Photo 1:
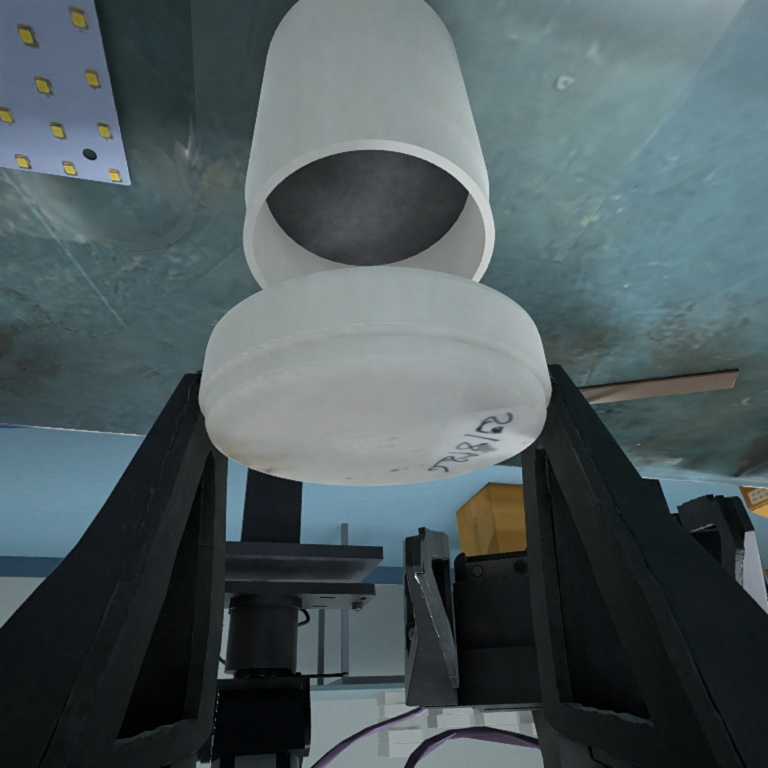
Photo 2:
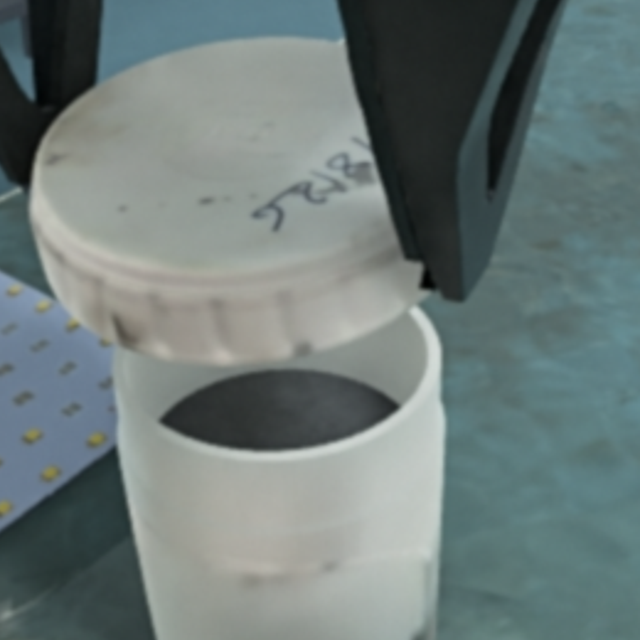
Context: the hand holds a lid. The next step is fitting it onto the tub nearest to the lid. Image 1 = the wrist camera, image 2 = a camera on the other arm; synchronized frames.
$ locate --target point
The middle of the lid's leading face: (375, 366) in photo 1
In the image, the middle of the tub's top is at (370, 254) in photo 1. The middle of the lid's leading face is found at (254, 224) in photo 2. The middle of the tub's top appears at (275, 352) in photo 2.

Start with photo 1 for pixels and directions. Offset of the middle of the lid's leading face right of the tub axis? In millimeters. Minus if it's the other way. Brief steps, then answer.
Leading end at (375, 366), tub at (370, 254)
Gap along the axis ≈ 26.2 mm
Pushed straight on, it lands at (371, 270)
Its miss has a component of 0.2 px right
Scale that way ≈ 4.58 px/mm
Offset = 0.2 / 4.58 = 0.0 mm
Final answer: 0.0
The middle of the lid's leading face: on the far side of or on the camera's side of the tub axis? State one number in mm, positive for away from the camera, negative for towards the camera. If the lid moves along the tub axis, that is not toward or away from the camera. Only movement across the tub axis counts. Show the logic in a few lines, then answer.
Photo 1: leading end at (375, 366), tub at (370, 254)
Photo 2: leading end at (254, 224), tub at (275, 352)
Let g be the gap along the axis, d the offset away from photo 1's camera, and s the offset to the right in photo 1
s ≈ 0.1 mm
In photo 1 it looks 21.2 mm out along the axis: 0.68 g + 0.73 d = 21.2
In photo 2 it looks 18.8 mm out along the axis: 0.81 g - 0.52 d - 0.28 s = 18.8
Solving: g = 26.2 mm, d = 4.6 mm
Final answer: 4.6
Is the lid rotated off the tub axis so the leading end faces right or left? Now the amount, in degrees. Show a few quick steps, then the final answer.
Leading end at (375, 366)
10 mm back along its center line: (376, 413)
If it were straight, that would be at (377, 411)
The difference has a component of 0.6 px left
At about 5.39 px/mm, that's 0.6 / 5.39 = 0.1 mm
Its tail end leans asin(0.1 / 10) = 1° that way, so its leading end points right
Final answer: 1° right
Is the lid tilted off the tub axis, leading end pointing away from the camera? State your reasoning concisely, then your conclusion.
If it were straight, the lid would be seen about 55° from end-on
It's seen about 62° from end-on
Its tail end leans 62 - 55 = 7° away from the camera, so its leading end points towards the camera
Final answer: no
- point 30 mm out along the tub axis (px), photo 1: (375, 369)
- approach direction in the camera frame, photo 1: [-0.04, -0.84, 0.55]
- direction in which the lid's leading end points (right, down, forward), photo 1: [-0.03, -0.89, 0.45]
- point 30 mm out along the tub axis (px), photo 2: (266, 187)
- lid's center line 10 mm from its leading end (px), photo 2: (246, 167)
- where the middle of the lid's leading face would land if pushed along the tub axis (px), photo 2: (263, 367)
